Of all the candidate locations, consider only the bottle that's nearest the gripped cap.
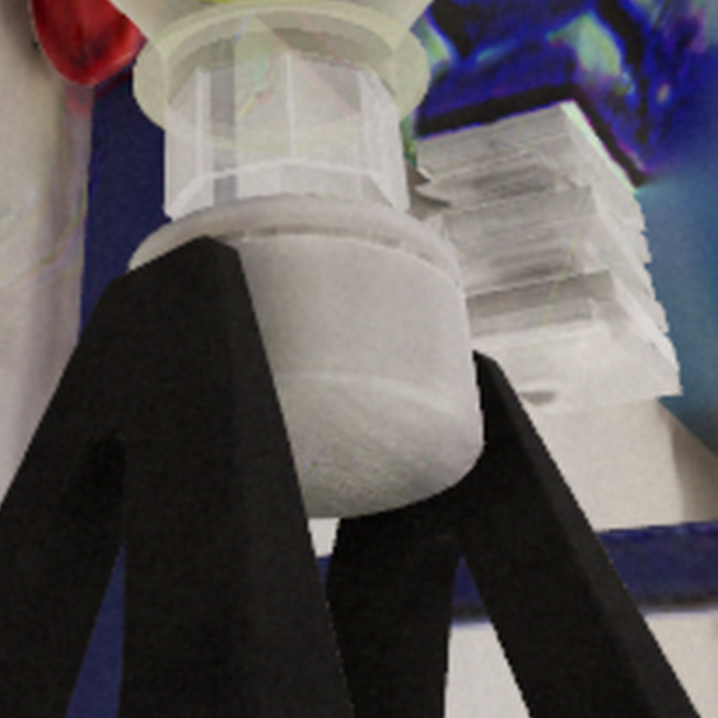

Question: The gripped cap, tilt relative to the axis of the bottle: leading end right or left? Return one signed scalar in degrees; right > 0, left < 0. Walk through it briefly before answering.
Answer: Leading end at [292, 284]
10 mm back along its center line: [296, 391]
If it were straight, that would be at [298, 397]
The difference has a component of 1.1 px left
At about 11.47 px/mm, that's 1.1 / 11.47 = 0.1 mm
Its tail end leans asin(0.1 / 10) = 1° that way, so its leading end points right
Answer: 1
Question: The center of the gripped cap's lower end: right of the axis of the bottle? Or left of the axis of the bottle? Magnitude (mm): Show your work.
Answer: Leading end at [292, 284], bottle at [287, 210]
Gap along the axis ≈ 9.2 mm
Pushed straight on, it lands at [287, 191]
Its miss has a component of 1.1 px right
Scale that way ≈ 10.05 px/mm
Offset = 1.1 / 10.05 = 0.1 mm
Answer: Right, 0.1 mm
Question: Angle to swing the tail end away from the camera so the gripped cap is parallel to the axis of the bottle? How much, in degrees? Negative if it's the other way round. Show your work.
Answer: If it were straight, the gripped cap would be seen about 71° from end-on
It's seen about 62° from end-on
Its tail end leans 71 - 62 = 9° closer to the camera, so its leading end points farther from the camera
Answer: 9
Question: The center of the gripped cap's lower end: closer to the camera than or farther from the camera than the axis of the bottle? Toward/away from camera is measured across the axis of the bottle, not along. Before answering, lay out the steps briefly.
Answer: Leading end at [292, 284], bottle at [287, 210]
Gap along the axis ≈ 9.2 mm
Pushed straight on, it lands at [287, 191]
Its miss has a component of 19.3 px closer to the camera
Scale that way ≈ 4.02 px/mm
Offset = 19.3 / 4.02 = 4.8 mm
Answer: Closer
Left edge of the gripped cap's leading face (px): [127, 289]
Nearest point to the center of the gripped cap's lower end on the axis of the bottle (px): [292, 301]
